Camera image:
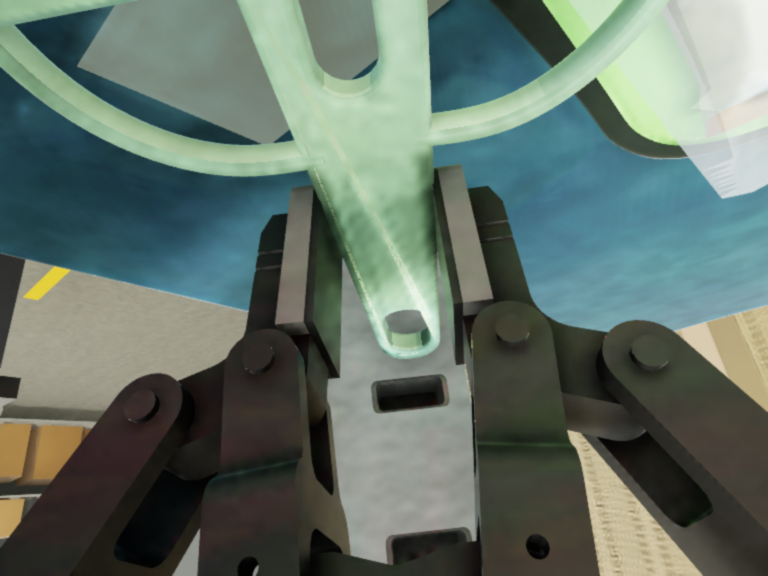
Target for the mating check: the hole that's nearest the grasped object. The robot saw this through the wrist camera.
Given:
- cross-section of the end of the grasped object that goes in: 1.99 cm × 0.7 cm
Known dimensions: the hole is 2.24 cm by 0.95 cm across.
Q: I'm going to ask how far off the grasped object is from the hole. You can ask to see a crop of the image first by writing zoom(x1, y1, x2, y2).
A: zoom(210, 190, 540, 520)
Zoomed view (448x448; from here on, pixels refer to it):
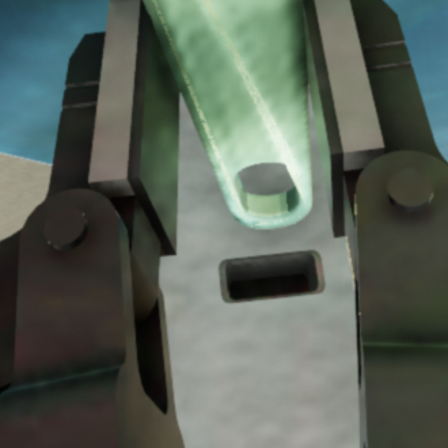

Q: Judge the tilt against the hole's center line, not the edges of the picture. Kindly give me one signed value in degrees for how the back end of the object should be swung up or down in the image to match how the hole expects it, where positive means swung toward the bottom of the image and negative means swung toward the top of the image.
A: +13°

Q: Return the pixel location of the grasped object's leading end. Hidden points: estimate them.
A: (272, 217)

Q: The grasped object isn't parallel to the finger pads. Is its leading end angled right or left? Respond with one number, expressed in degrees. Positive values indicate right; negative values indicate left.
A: -1

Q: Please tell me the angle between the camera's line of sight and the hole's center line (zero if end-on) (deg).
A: 12°

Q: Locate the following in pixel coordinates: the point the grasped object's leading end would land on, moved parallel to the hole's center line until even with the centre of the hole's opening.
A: (271, 233)

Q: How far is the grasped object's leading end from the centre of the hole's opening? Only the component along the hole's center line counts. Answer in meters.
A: Can't tell exactly when looking along the axis: roughly 0.0000 to 0.0170 m. A side view would help.

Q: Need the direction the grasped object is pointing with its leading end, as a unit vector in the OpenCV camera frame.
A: [0.13, 0.60, 0.79]

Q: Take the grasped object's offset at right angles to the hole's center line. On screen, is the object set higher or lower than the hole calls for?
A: higher

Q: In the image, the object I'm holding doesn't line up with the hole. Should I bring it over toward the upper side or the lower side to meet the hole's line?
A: lower

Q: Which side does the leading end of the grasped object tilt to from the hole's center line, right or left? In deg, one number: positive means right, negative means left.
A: 6

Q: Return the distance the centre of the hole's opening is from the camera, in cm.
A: 16.7 cm

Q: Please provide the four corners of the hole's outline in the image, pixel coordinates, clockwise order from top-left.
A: (224, 262), (313, 252), (319, 290), (228, 300)

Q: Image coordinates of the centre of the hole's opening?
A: (271, 276)

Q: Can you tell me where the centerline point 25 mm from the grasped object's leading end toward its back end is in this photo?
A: (262, 156)
